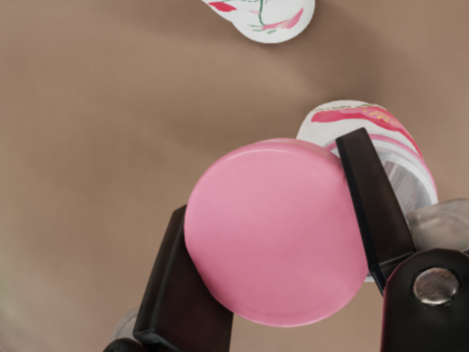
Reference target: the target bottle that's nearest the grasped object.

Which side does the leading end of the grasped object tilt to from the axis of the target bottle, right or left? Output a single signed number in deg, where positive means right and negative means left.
5
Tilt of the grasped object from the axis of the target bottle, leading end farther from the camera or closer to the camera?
Farther
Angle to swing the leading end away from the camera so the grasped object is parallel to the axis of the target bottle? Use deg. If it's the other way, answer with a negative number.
-3
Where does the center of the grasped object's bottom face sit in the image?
(284, 227)
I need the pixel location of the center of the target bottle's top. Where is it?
(373, 221)
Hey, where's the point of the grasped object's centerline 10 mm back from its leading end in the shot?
(273, 242)
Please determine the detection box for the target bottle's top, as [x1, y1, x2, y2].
[303, 151, 440, 282]
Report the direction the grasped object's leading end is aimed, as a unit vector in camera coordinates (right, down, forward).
[0.20, -0.32, 0.93]
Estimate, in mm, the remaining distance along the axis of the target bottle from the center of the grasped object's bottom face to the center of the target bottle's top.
6.5 mm
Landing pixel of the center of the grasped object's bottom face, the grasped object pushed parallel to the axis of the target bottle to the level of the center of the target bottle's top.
(287, 218)
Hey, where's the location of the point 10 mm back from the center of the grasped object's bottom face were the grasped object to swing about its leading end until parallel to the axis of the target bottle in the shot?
(278, 244)
